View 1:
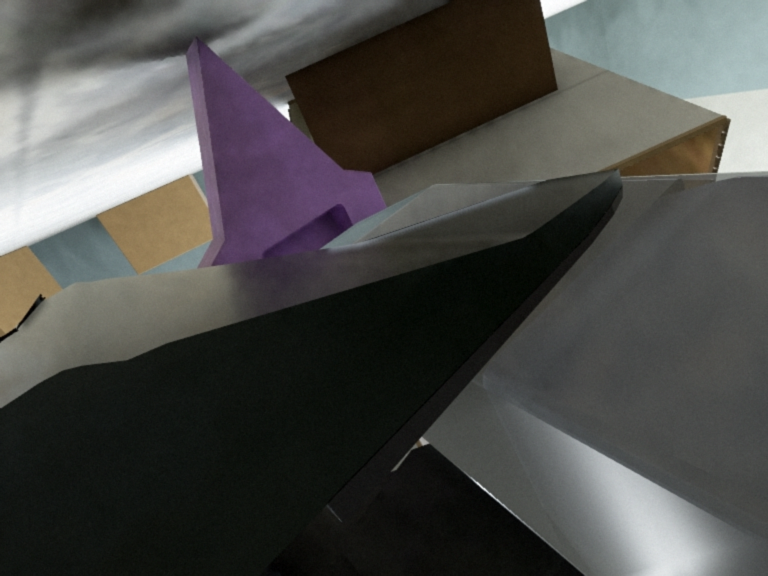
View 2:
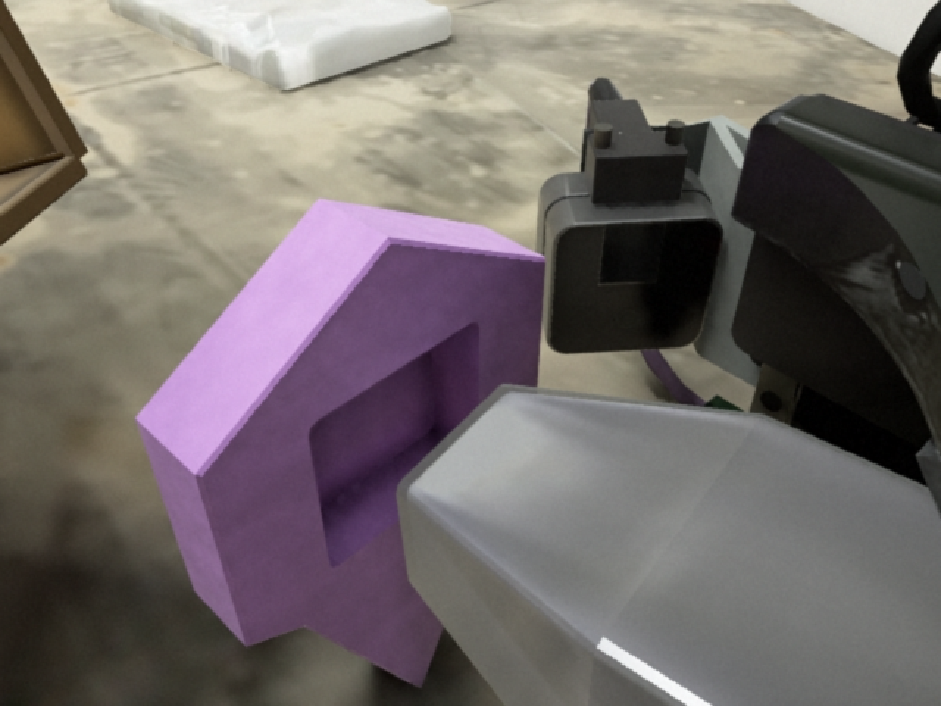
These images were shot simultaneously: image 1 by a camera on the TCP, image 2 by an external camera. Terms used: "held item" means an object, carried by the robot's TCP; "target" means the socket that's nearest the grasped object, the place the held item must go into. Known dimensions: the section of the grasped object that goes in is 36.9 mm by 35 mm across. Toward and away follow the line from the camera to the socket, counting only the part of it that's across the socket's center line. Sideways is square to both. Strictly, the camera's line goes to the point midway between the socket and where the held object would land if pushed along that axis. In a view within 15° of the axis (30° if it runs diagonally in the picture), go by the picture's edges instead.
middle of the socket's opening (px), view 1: (325, 267)
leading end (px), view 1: (347, 272)
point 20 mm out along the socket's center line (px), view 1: (350, 271)
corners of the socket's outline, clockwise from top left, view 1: (259, 253), (341, 201), (379, 278), (309, 333)
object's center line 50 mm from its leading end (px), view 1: (422, 300)
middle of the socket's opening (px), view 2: (404, 445)
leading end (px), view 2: (457, 483)
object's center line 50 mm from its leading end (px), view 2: (710, 632)
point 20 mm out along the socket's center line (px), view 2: (479, 501)
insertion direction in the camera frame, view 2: [-0.72, -0.45, 0.53]
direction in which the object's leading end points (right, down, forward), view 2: [-0.79, -0.39, 0.47]
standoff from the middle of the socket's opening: 15 mm
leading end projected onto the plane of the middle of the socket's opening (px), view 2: (400, 441)
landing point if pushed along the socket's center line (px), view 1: (329, 269)

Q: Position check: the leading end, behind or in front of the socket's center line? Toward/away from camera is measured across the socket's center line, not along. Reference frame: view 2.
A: in front

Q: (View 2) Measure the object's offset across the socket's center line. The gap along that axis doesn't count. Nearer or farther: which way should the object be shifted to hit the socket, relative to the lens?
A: Farther

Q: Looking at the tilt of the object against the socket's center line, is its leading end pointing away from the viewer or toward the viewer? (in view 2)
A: toward

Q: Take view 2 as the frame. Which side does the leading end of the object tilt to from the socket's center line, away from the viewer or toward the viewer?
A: toward

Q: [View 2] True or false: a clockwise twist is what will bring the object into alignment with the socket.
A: True

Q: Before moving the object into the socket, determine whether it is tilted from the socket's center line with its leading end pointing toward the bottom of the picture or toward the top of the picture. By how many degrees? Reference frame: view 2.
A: down, 6°

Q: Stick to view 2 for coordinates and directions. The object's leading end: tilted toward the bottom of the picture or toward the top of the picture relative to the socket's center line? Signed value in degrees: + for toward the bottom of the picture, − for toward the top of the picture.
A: 6
